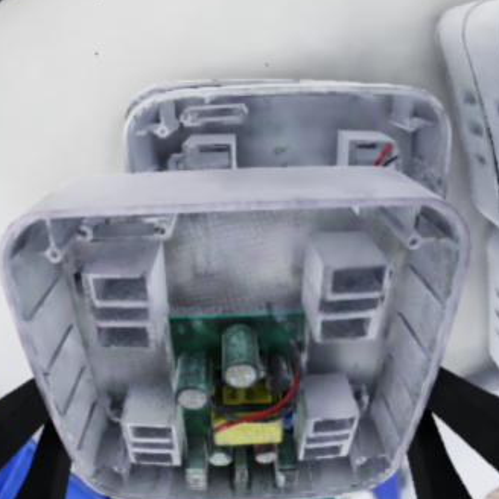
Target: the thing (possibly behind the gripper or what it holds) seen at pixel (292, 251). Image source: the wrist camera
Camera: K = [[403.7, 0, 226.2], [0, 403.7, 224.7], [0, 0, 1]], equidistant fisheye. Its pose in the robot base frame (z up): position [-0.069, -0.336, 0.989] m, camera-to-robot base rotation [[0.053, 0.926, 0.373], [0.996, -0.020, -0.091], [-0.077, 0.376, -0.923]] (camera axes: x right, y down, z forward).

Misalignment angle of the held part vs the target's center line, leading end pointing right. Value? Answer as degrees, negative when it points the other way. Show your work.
Leading end at [236, 340]
20 mm back along its center line: [239, 393]
If it were straight, that would be at [231, 393]
The difference has a component of 7.4 px right
At about 4.37 px/mm, that's 7.4 / 4.37 = 1.7 mm
Its rear end leans asin(1.7 / 20) = 5° that way, so its leading end points left
=> -5
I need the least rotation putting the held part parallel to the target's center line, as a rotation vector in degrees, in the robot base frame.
[5, 0, 0]
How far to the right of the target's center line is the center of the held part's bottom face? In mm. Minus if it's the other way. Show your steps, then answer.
Leading end at [236, 340], target at [292, 251]
Gap along the axis ≈ 20.7 mm
Pushed straight on, it lands at [240, 299]
Its miss has a component of 53.0 px left
Scale that way ≈ 3.31 px/mm
Offset = 53.0 / 3.31 = 16.0 mm
=> -16.0
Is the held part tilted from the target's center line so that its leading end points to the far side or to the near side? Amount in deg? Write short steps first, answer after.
Leading end at [236, 340]
20 mm back along its center line: [239, 393]
If it were straight, that would be at [231, 393]
The difference has a component of 0.1 px to the far side
At about 2.97 px/mm, that's 0.1 / 2.97 = 0.0 mm
Its rear end leans asin(0.0 / 20) = 0° that way
=> 0°
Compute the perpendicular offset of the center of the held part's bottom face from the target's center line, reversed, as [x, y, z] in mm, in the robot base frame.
[-16.3, 15.9, 0.0]
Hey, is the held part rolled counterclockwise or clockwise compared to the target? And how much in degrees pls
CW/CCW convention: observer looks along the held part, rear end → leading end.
clockwise, 1°
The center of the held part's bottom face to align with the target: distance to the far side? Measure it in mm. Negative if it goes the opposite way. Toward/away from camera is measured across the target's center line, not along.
-16.2
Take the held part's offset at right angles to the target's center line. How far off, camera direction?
16.2 mm too far from the camera.
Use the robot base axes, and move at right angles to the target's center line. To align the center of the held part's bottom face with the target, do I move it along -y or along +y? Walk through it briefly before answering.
Move right ≈ 16.0 mm, along [-0.01, 1.00, 0.00]
Move to the far side ≈ -16.2 mm, along [1.00, 0.01, 0.00]
y: 16.0 × 1.0 + -16.2 × 0.01 = 15.8 mm
=> +y
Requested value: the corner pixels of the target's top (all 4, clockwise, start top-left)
[114, 96], [455, 88], [416, 363], [158, 370]
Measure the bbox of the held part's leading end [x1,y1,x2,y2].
[35, 165, 425, 442]
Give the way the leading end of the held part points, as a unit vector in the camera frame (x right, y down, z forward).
[-0.01, -0.37, 0.93]
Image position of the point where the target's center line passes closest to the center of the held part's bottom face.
[298, 287]
